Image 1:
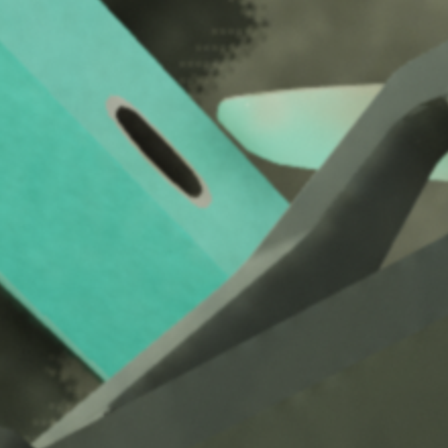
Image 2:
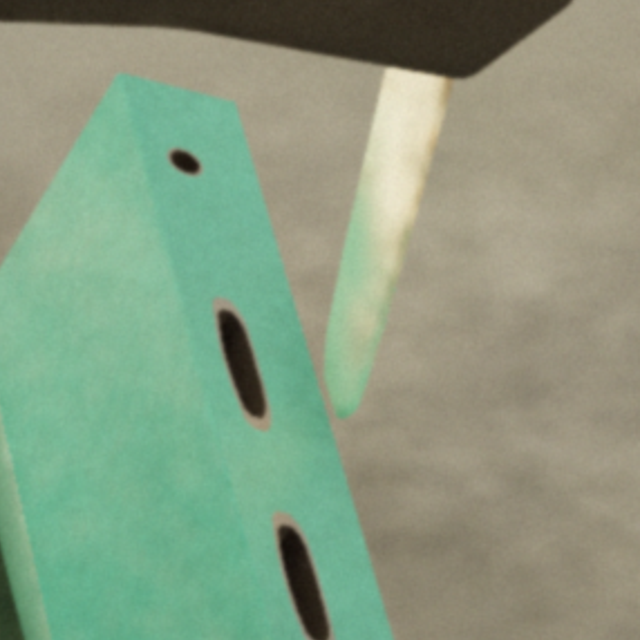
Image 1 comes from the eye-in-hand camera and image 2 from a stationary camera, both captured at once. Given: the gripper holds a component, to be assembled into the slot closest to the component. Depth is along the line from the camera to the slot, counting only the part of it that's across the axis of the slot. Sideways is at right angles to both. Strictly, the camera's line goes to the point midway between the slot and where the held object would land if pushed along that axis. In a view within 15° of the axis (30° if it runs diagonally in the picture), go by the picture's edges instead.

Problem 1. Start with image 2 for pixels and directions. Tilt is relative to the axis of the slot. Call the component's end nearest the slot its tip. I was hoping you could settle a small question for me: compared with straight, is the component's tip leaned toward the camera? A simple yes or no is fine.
No
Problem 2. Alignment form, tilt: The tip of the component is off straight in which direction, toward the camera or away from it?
The tip is off straight by 7° away from the camera.
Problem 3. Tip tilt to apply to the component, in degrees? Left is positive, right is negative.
+15°
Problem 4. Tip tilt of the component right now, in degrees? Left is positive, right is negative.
-15°
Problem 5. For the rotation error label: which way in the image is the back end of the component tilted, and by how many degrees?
Left, 15°
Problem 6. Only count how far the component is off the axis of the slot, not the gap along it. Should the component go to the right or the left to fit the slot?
It should go to the left.
